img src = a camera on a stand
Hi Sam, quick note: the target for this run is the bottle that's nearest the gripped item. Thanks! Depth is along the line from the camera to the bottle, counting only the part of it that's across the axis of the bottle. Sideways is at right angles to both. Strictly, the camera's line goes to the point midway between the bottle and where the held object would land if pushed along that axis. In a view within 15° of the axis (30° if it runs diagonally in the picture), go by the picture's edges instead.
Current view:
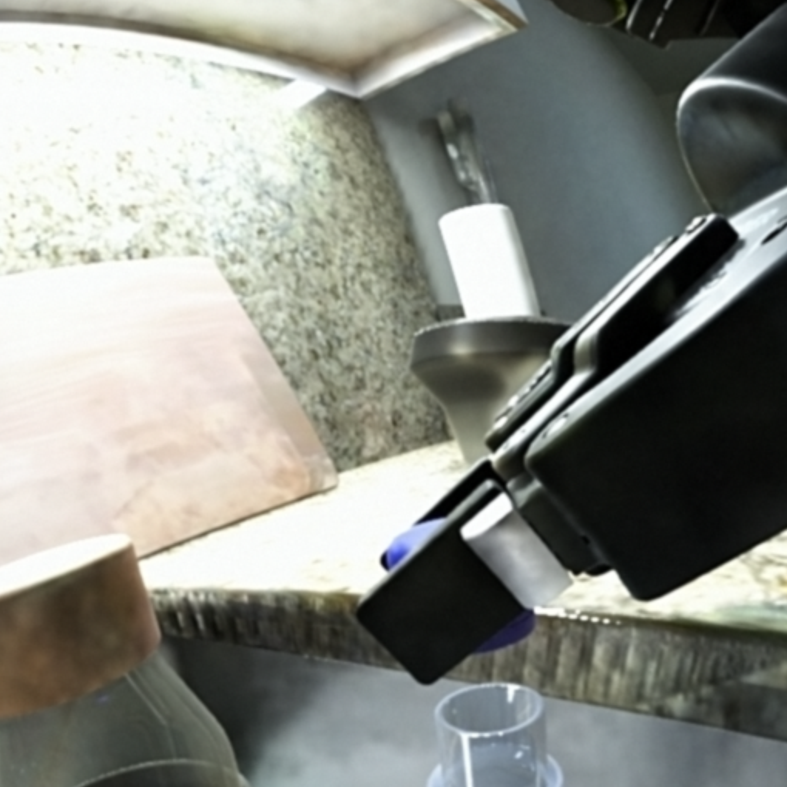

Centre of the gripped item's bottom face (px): (467, 626)
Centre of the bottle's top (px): (489, 708)
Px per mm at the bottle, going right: 4.4
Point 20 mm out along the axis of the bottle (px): (481, 623)
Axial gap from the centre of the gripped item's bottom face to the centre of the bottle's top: 17.2 mm
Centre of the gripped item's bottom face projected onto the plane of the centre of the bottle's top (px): (475, 696)

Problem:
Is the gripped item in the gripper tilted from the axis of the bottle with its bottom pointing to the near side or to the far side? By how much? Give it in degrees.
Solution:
Far side, 1.4°

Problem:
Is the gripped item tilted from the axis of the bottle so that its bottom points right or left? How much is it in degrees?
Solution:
Left, 1.0°

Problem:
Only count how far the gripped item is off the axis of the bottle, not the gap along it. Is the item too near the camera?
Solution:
No

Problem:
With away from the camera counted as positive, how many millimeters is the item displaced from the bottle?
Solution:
6.4 mm
